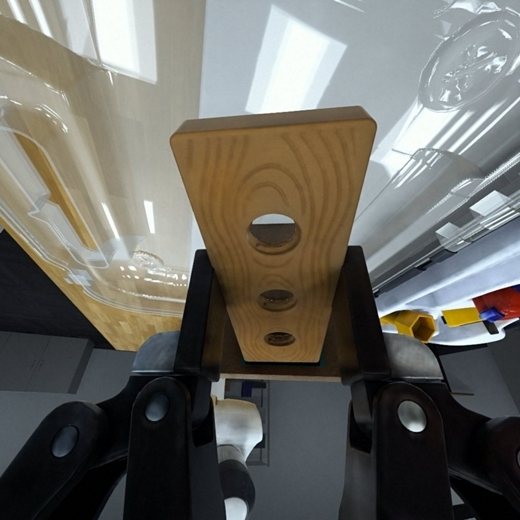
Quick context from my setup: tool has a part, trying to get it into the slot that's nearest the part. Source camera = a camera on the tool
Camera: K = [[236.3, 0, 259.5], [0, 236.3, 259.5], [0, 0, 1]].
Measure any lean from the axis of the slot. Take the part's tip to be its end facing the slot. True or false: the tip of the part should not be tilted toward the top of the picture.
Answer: False
